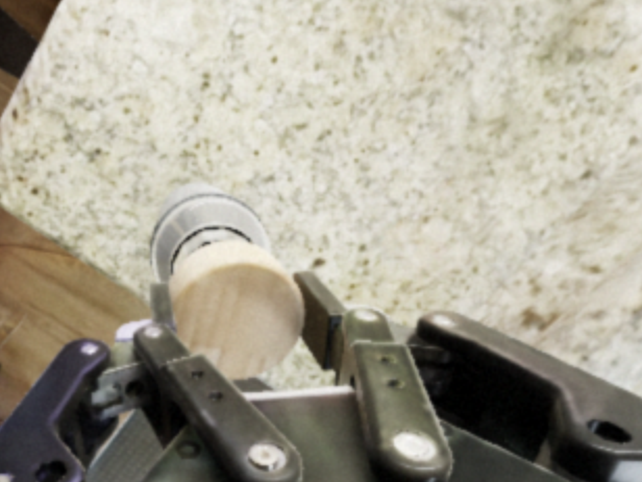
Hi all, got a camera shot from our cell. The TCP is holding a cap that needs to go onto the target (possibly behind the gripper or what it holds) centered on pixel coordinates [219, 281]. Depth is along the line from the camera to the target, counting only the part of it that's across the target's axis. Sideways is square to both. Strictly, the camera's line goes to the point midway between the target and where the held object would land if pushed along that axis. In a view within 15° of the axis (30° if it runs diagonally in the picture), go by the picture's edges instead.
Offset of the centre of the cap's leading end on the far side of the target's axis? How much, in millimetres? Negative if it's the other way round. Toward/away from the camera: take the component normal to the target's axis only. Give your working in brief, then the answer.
Leading end at (225, 298), target at (219, 281)
Gap along the axis ≈ 25.5 mm
Pushed straight on, it lands at (219, 282)
Its miss has a component of 1.1 px further from the camera
Scale that way ≈ 2.08 px/mm
Offset = 1.1 / 2.08 = 0.5 mm
Answer: 0.5
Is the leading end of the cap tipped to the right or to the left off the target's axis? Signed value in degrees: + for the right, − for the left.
-1
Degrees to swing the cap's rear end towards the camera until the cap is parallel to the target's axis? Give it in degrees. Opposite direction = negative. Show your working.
Leading end at (225, 298)
20 mm back along its center line: (236, 321)
If it were straight, that would be at (232, 314)
The difference has a component of 7.6 px further from the camera
At about 2.58 px/mm, that's 7.6 / 2.58 = 2.9 mm
Its rear end leans asin(2.9 / 20) = 8° that way, so its leading end points nearer to the camera
Answer: 8
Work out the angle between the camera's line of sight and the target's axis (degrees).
16 degrees
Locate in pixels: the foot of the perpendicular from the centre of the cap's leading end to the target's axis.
(226, 297)
